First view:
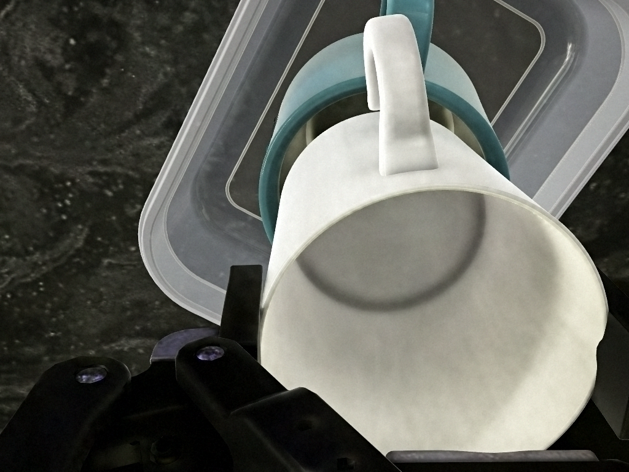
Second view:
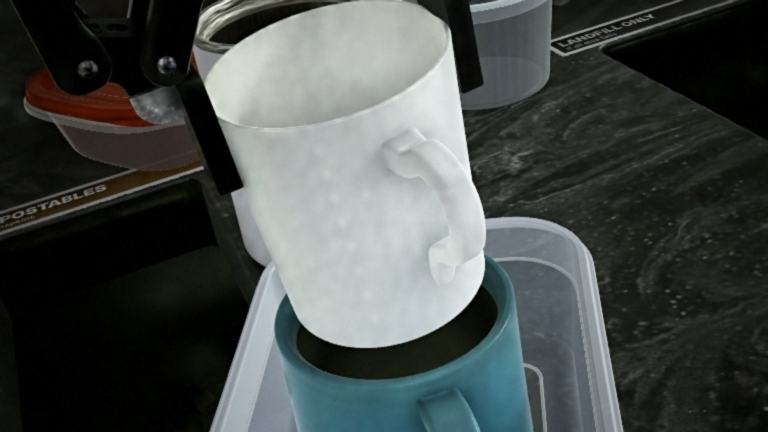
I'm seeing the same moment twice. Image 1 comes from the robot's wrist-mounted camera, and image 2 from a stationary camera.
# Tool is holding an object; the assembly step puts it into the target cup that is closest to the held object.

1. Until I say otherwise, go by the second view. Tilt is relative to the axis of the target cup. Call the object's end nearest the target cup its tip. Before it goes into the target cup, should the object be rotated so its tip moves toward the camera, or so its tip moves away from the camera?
It should be rotated so its tip moves toward the camera.
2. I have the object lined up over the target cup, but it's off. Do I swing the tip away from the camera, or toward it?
Toward the camera.
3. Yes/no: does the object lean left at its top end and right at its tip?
yes
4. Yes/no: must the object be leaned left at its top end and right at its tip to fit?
no
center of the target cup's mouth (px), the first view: (383, 201)
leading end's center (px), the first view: (383, 214)
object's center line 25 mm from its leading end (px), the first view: (394, 245)
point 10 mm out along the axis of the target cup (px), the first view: (383, 213)
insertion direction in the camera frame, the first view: [0.07, -0.41, 0.91]
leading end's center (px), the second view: (387, 277)
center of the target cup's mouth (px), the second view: (392, 303)
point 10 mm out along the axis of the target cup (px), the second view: (388, 279)
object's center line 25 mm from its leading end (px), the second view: (370, 219)
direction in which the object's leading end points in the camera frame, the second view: [0.22, 0.78, 0.58]
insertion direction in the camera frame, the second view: [0.15, 0.84, 0.52]
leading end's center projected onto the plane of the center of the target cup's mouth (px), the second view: (392, 303)
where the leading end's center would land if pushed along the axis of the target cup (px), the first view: (383, 202)
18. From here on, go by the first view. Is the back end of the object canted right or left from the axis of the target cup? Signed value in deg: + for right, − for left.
6
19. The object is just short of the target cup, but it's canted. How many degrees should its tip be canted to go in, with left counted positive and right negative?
-6°
